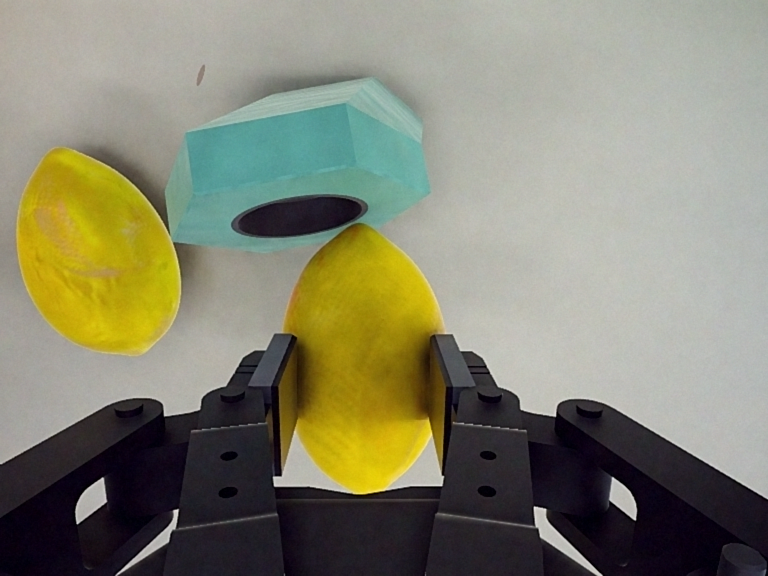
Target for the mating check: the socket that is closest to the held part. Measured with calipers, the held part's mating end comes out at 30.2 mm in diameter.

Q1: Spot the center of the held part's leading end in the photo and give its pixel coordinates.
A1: (358, 222)

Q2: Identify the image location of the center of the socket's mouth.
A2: (301, 218)

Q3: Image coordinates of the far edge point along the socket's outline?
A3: (306, 233)

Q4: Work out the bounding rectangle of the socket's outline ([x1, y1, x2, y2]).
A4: [237, 196, 362, 236]

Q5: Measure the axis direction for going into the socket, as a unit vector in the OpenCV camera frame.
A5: [-0.18, -0.97, 0.15]

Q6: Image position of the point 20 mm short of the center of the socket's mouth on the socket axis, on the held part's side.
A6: (312, 285)

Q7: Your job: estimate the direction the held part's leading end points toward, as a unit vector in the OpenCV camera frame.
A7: [-0.03, -1.00, -0.02]

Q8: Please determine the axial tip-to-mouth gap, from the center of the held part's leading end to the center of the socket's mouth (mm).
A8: 3 mm

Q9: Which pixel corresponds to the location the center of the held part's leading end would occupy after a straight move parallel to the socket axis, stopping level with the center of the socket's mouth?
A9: (356, 212)

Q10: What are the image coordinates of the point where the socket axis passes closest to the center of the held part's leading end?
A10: (302, 229)

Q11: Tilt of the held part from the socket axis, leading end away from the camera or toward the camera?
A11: Toward

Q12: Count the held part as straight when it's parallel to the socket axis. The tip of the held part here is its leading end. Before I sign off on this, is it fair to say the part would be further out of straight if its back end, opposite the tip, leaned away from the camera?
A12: Yes

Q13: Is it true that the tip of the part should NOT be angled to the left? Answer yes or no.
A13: no

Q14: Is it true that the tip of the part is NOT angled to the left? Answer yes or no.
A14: yes

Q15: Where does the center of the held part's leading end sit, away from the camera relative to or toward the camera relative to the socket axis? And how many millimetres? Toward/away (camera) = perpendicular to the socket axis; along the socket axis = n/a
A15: Away, 3 mm

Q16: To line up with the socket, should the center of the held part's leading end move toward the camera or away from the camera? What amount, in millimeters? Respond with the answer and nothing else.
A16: Toward, 3 mm

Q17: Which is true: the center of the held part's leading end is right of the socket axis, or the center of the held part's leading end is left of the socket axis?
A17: Right

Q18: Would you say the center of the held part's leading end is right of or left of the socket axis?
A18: Right
